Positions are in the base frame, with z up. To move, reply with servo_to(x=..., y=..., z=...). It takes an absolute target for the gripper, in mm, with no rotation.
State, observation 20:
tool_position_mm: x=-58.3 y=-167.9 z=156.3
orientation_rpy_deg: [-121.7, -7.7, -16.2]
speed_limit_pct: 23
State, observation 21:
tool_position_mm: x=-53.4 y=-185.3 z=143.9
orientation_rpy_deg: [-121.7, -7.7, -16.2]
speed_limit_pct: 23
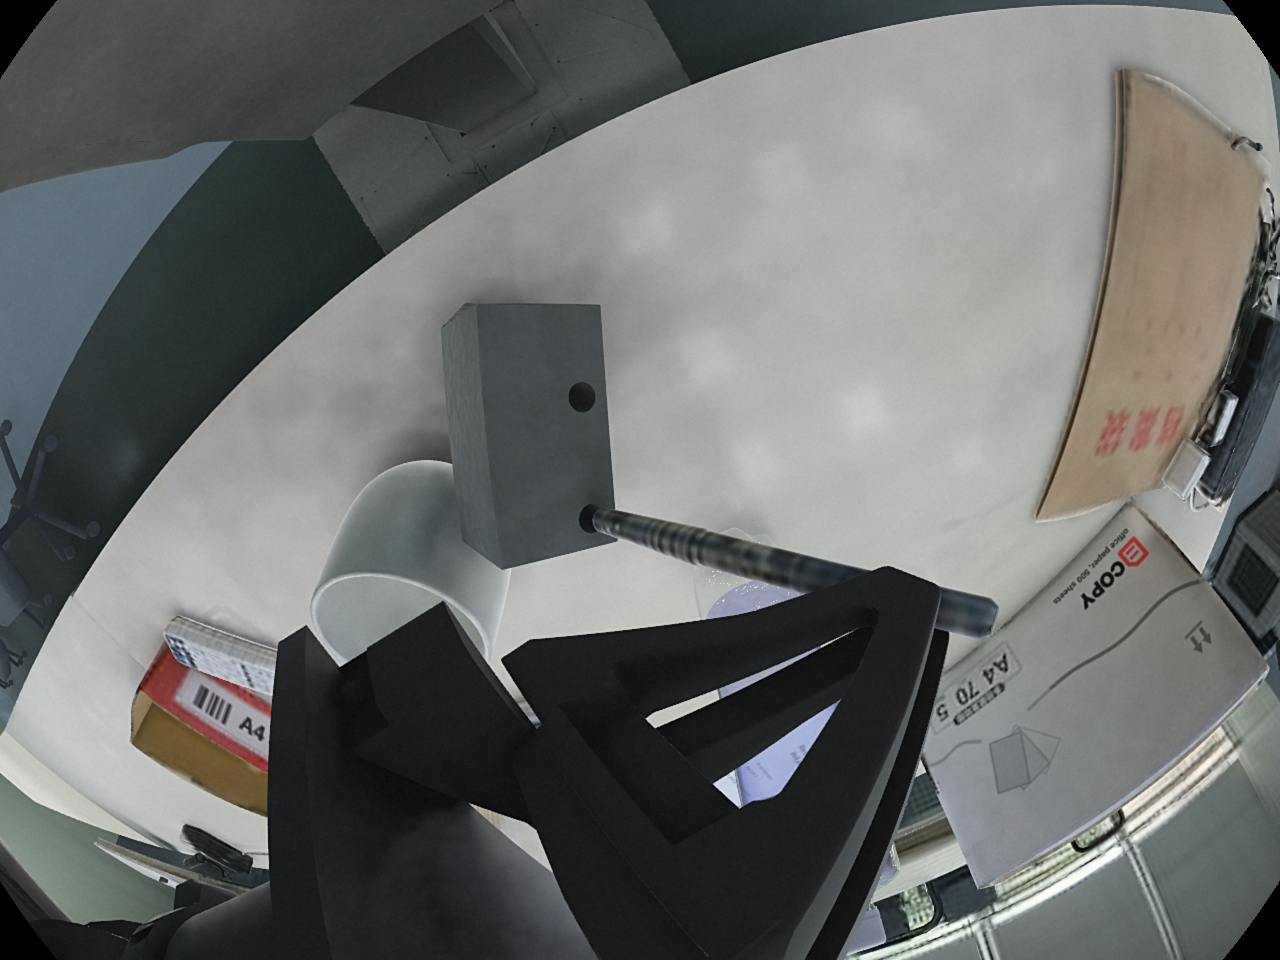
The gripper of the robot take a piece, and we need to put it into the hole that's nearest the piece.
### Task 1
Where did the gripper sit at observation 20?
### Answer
x=-58.3 y=-167.9 z=156.3

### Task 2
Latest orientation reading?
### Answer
[-121.7, -7.7, -16.2]
